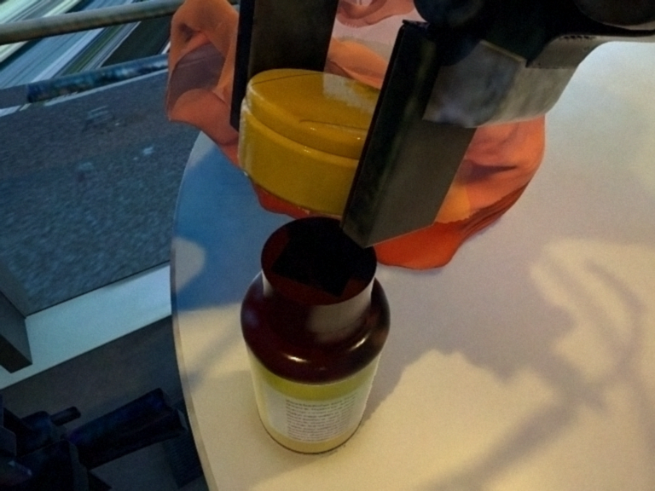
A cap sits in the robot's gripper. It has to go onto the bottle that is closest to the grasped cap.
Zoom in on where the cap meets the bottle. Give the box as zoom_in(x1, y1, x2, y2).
zoom_in(150, 50, 470, 370)
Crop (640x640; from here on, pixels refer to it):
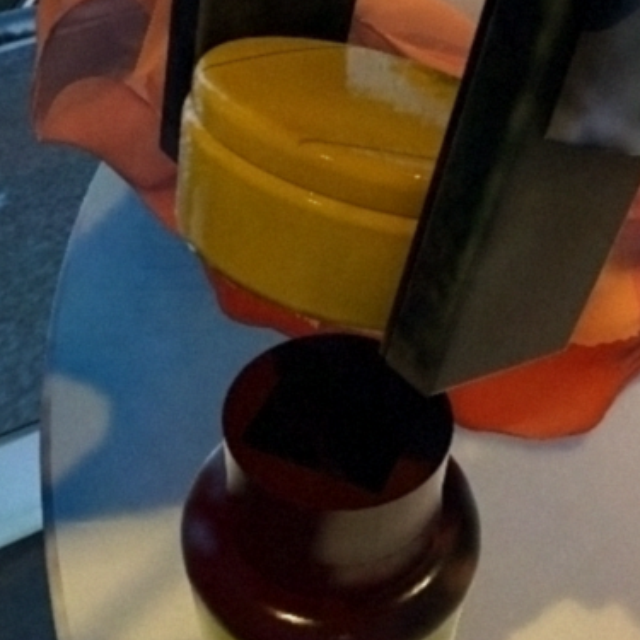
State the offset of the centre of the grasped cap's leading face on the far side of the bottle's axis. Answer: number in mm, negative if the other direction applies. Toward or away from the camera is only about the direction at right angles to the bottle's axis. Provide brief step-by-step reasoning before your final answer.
Bottom at (351, 237), bottle at (339, 413)
Gap along the axis ≈ 30.7 mm
Pushed straight on, it lands at (341, 410)
Its miss has a component of 3.3 px away from the camera
Scale that way ≈ 5.36 px/mm
Offset = 3.3 / 5.36 = 0.6 mm
Answer: 0.6
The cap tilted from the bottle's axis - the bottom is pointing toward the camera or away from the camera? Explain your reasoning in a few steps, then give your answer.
If it were straight, the cap would be seen about 52° from end-on
It's seen about 65° from end-on
Its back end leans 65 - 52 = 13° away from the camera, so its bottom points toward the camera
Answer: Toward
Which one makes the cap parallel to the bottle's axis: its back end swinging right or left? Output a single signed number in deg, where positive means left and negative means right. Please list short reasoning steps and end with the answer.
Bottom at (351, 237)
10 mm back along its center line: (372, 154)
If it were straight, that would be at (355, 161)
The difference has a component of 16.9 px right
At about 9.32 px/mm, that's 16.9 / 9.32 = 1.8 mm
Its back end leans asin(1.8 / 10) = 10° that way, so its bottom points left
Answer: 10
